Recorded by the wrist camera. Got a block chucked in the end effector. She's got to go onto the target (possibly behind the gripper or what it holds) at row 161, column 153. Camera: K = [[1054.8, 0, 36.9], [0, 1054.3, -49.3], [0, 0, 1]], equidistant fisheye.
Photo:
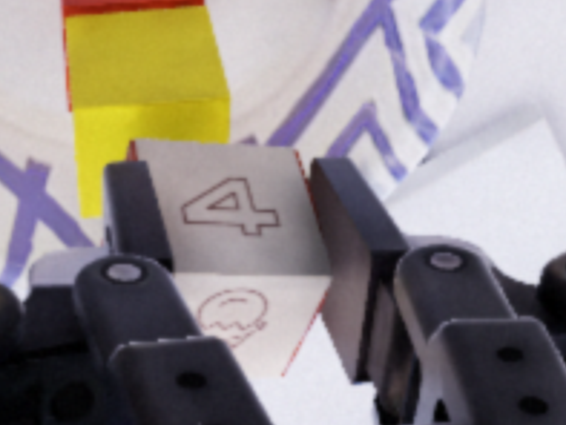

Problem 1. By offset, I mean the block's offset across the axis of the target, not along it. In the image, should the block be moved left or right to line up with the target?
Left
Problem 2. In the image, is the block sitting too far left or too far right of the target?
Right
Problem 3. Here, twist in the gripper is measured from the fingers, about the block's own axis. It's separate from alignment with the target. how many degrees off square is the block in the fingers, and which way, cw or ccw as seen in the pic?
8° cw
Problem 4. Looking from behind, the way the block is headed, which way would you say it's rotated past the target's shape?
Clockwise.
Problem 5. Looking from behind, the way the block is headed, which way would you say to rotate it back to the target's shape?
Counterclockwise.
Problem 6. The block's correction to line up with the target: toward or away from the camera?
Away
